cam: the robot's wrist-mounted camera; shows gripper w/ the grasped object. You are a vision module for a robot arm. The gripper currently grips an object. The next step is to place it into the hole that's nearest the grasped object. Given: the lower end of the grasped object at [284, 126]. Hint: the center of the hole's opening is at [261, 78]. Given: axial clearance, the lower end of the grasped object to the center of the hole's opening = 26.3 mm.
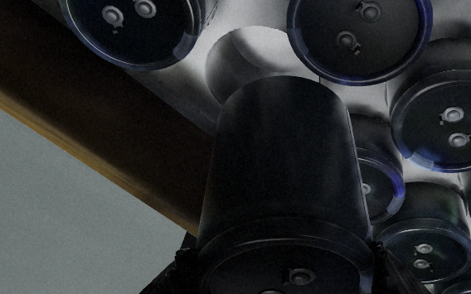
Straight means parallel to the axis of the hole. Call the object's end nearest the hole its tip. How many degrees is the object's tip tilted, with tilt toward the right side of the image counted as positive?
-8°
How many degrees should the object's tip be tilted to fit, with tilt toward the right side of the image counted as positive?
8°
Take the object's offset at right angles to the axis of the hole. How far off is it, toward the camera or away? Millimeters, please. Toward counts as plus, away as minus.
+4.2 mm
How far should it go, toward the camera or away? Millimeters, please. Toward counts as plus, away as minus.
-4.2 mm
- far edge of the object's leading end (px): [271, 171]
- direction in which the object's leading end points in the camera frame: [-0.04, -0.61, 0.79]
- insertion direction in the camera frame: [0.10, -0.59, 0.80]
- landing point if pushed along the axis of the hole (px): [295, 76]
